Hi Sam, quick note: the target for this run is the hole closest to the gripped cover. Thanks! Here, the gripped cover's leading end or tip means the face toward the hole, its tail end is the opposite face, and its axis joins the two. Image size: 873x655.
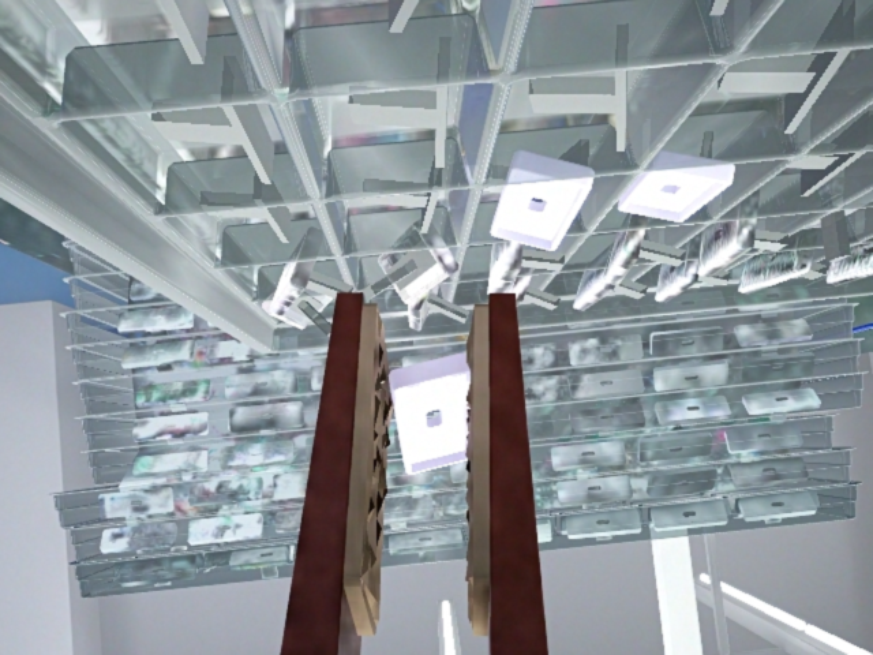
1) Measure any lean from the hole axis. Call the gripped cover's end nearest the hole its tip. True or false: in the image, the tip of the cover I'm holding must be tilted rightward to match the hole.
True
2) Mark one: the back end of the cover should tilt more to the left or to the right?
left
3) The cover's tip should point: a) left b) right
b
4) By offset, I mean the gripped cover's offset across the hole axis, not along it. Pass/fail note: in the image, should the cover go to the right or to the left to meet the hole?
To the left
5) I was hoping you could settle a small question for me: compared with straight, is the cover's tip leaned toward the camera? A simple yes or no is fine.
No
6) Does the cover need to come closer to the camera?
Yes.
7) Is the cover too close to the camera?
No.
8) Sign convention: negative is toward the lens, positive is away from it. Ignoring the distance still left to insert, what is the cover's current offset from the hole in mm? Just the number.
2.3
